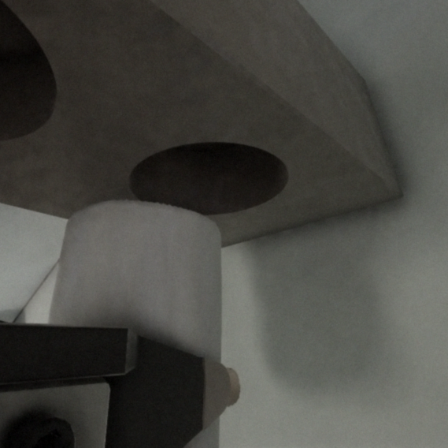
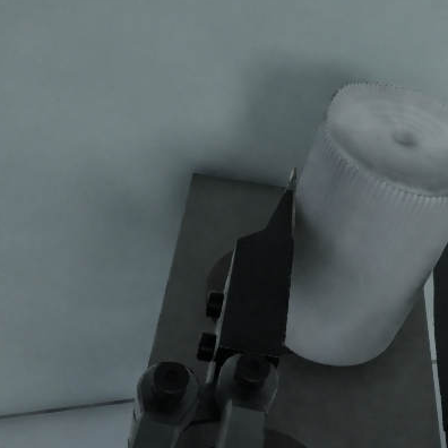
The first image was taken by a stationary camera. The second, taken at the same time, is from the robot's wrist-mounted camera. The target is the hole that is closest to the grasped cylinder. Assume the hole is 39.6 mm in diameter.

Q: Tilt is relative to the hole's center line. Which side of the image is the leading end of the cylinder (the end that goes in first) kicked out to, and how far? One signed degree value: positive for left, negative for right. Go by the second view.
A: 4°

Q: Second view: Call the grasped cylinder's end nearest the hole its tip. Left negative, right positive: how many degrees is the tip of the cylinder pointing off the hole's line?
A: -4°

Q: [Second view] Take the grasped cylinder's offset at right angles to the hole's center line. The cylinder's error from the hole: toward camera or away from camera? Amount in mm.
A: Toward camera, 5 mm.

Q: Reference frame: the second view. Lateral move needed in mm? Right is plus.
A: -16 mm
